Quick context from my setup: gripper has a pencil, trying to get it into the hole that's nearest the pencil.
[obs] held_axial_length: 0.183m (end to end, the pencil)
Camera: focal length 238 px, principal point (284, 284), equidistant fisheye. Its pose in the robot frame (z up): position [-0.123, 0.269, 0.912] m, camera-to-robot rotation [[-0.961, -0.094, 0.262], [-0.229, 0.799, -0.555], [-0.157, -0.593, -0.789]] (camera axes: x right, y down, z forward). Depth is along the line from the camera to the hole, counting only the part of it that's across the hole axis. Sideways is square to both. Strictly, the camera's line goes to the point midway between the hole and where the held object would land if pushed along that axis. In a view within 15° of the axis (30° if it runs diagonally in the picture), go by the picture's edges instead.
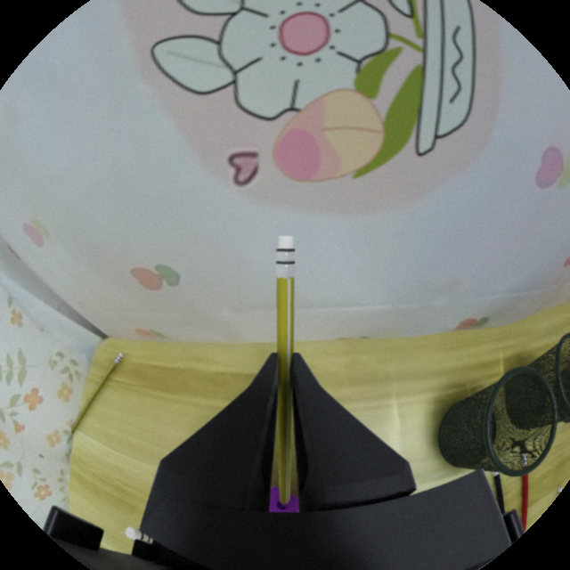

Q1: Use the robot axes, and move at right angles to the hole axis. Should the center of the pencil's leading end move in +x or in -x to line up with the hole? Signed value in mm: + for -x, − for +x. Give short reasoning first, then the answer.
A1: Move right ≈ -3.4 mm, along [-0.76, -0.60, -0.26]
Move away from the camera ≈ 0.9 mm, along [0.65, -0.64, -0.42]
x: -3.4 × -0.76 + 0.9 × 0.65 = 3.2 mm
So: -3.2

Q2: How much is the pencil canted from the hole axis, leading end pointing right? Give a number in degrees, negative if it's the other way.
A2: -12

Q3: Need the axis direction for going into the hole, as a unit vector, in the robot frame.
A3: [-0.09, 0.49, -0.87]

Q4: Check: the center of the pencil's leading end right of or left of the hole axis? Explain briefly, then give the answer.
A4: Leading end at (284, 500), hole at (282, 504)
Gap along the axis ≈ 13.9 mm
Pushed straight in, it lands at (286, 504)
Its miss has a component of 4.2 px right
Scale that way ≈ 1.23 px/mm
Offset = 4.2 / 1.23 = 3.4 mm
So: Right

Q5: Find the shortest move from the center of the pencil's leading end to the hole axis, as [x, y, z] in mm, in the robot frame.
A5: [3.2, 1.4, 0.5]

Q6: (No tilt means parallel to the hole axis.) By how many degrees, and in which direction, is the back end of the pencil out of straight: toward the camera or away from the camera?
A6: 11°, away from the camera

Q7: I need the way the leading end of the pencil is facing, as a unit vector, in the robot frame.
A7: [-0.05, 0.71, -0.71]
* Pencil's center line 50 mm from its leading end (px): (284, 464)
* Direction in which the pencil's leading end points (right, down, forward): [0.00, 0.99, 0.15]
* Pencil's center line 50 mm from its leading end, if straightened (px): (275, 480)
